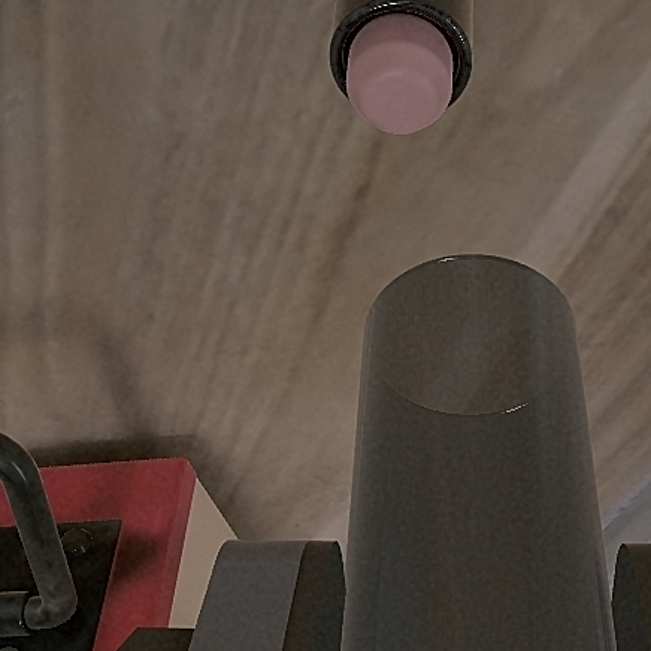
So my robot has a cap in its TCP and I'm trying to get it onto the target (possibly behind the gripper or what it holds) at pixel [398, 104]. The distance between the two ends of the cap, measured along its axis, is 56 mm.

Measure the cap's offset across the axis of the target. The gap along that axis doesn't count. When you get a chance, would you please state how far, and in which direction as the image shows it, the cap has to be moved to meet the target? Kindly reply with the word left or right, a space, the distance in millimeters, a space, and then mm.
left 7.7 mm
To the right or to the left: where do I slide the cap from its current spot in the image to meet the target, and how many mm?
To the left, 7.7 mm
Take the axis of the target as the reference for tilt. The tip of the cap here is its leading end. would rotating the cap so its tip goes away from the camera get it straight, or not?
no
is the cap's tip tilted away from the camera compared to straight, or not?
yes
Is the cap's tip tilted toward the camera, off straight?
No.
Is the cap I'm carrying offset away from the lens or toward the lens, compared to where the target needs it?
It's offset toward the lens.
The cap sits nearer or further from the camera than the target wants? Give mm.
Nearer, 2.7 mm.
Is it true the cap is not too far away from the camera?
Yes
